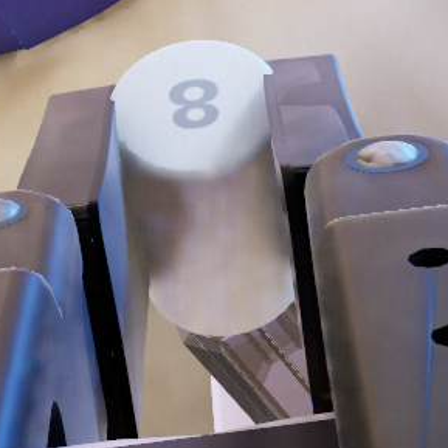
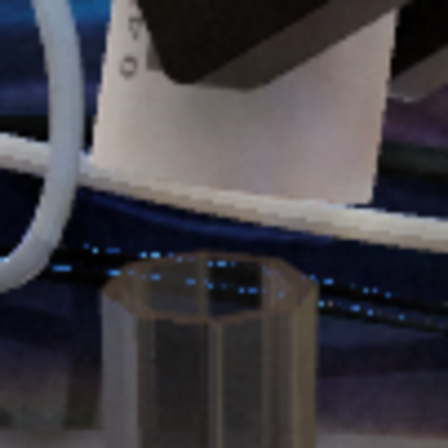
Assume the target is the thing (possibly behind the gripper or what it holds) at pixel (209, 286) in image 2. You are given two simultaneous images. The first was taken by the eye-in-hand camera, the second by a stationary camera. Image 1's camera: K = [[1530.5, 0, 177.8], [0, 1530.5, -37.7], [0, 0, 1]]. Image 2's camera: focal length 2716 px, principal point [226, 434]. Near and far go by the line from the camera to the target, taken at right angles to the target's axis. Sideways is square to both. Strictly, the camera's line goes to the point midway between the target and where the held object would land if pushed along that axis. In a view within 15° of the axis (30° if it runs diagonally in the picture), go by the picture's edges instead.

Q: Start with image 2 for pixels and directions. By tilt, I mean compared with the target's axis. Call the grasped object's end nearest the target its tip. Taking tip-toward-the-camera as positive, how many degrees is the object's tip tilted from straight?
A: 15 degrees
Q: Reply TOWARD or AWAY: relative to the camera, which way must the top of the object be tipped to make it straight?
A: TOWARD
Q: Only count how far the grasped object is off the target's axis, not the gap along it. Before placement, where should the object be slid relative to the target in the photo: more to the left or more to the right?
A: It should be slid more to the left.
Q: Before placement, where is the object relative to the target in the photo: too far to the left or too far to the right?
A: It's too far to the right.
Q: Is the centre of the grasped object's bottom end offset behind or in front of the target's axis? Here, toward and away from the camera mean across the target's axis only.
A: behind
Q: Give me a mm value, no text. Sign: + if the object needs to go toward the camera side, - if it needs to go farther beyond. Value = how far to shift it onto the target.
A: 2
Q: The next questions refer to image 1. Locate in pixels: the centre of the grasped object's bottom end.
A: [224, 264]
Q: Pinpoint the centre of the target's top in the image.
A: [224, 297]
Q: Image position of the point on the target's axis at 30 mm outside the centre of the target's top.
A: [105, 155]
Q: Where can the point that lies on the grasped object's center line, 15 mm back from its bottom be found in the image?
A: [208, 181]
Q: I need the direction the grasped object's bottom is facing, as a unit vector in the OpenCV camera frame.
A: [0.13, 0.70, 0.71]
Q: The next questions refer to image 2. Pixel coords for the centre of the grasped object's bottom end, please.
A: [230, 183]
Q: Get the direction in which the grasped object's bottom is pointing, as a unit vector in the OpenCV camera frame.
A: [-0.14, 0.98, 0.15]
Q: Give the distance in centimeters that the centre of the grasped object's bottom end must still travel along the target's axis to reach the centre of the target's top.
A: 0.6 cm
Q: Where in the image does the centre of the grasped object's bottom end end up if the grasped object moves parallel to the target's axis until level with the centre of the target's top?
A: [230, 273]
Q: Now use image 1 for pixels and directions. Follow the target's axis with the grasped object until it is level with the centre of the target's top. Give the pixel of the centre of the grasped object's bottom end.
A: [245, 290]
